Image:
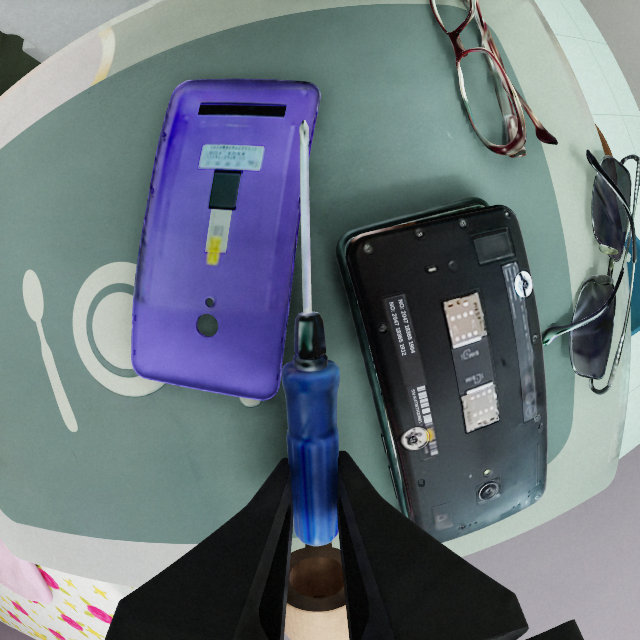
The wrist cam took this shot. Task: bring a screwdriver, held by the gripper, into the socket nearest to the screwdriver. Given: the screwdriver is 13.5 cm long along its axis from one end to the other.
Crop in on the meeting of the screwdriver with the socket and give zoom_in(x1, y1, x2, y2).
zoom_in(190, 400, 430, 640)
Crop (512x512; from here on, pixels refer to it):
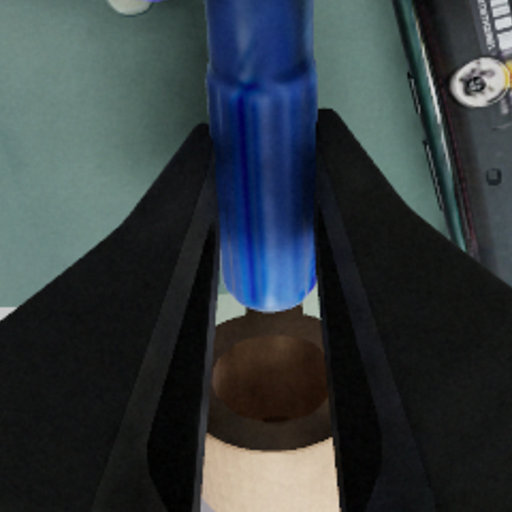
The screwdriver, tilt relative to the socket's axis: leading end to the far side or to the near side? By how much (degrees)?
Far side, 5 degrees
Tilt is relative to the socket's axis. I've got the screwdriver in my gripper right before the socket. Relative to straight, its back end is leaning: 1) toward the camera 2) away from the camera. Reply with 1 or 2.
1
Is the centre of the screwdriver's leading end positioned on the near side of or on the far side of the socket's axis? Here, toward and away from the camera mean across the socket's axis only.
Far side
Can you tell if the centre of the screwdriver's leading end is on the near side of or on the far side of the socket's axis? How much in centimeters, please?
Far side, 1.24 cm
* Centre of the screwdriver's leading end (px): (270, 286)
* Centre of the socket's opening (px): (273, 376)
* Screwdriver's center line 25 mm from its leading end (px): (265, 186)
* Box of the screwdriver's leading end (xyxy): [229, 257, 311, 316]
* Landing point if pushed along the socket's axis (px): (272, 326)
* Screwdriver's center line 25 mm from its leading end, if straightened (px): (265, 178)
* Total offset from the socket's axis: 1.24 cm
